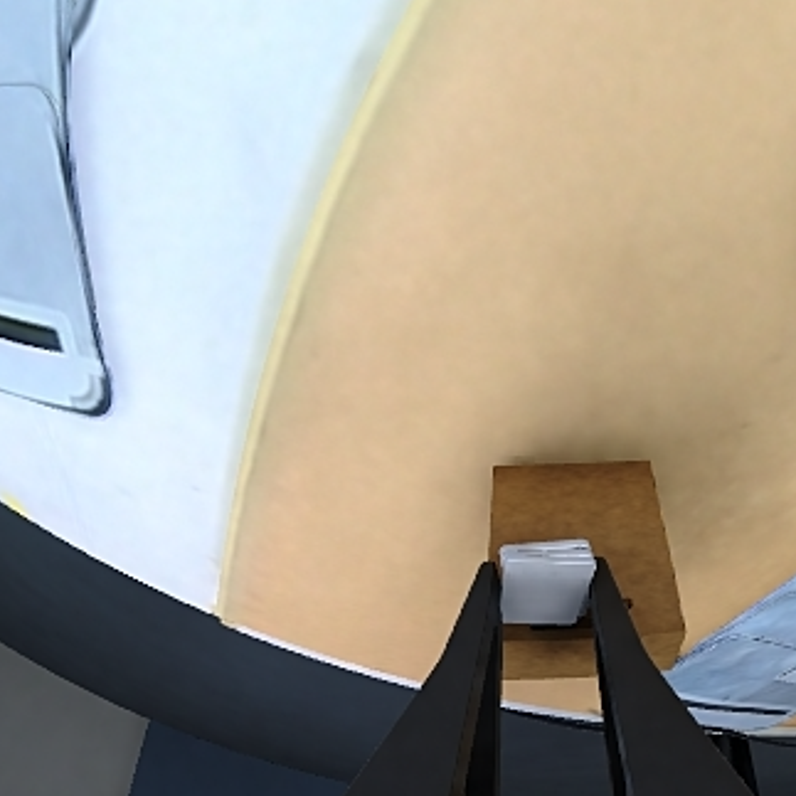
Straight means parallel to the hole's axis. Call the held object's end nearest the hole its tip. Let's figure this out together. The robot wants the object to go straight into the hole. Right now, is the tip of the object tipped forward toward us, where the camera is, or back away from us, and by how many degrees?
Back away from us, 4 degrees.
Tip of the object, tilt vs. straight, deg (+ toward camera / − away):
-4°
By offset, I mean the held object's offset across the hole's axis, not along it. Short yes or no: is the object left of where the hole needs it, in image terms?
Yes
